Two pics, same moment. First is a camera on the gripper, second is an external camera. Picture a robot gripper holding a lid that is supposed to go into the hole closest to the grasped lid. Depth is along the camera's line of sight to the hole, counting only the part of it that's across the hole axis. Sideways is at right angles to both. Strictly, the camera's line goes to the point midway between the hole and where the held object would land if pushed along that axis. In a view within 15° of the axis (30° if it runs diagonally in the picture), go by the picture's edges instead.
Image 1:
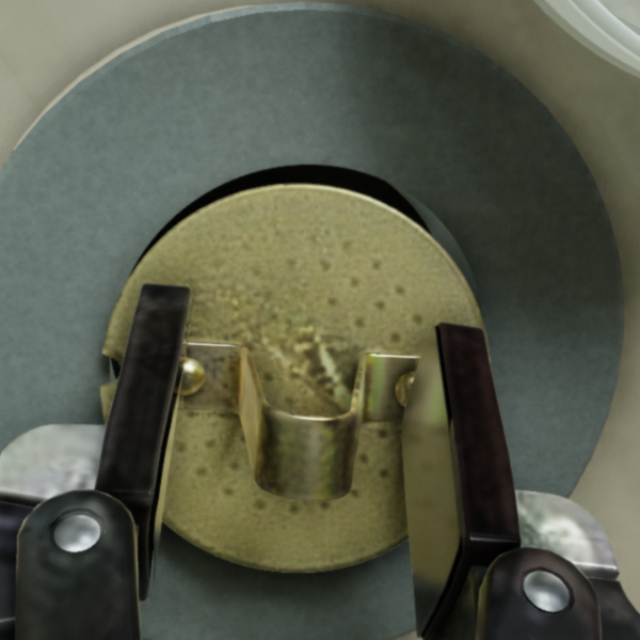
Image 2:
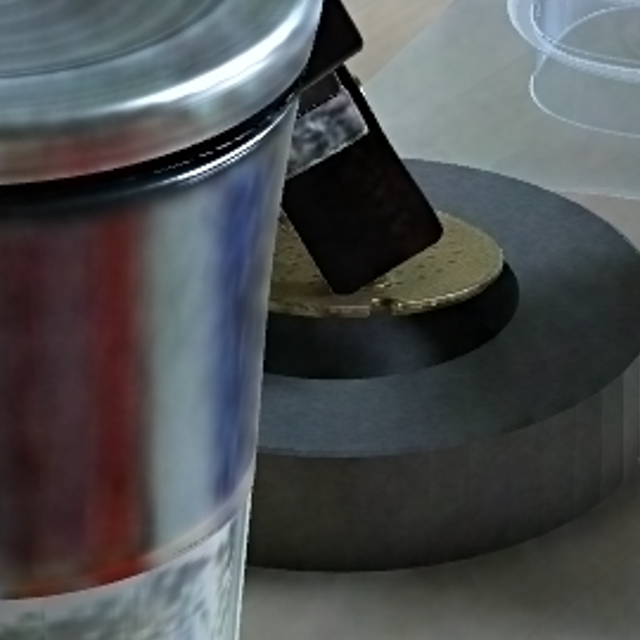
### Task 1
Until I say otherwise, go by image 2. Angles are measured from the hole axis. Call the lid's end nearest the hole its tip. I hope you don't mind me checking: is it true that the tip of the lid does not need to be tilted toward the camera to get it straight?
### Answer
Yes

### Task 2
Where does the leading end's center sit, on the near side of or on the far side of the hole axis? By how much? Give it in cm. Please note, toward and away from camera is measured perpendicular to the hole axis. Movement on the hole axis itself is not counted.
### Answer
0.14 cm to the far side

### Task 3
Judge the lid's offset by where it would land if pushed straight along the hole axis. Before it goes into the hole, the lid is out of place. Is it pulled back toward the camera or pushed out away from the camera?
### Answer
Pushed out

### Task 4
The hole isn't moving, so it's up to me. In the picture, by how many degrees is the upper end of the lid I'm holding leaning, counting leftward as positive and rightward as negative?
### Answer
-4°

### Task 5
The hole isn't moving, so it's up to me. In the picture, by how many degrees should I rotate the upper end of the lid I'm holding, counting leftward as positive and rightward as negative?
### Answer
4°
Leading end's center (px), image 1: (297, 378)
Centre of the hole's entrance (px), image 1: (303, 356)
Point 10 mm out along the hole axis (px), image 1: (316, 378)
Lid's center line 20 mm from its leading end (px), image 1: (308, 413)
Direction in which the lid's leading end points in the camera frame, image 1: [-0.03, -0.09, 1.00]
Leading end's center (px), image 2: (331, 262)
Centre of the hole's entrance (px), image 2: (345, 294)
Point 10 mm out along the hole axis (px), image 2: (344, 242)
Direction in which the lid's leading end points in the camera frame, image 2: [-0.04, 0.94, 0.33]
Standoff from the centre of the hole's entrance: 0.56 cm
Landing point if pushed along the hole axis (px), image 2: (332, 290)
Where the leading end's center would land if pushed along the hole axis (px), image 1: (290, 366)
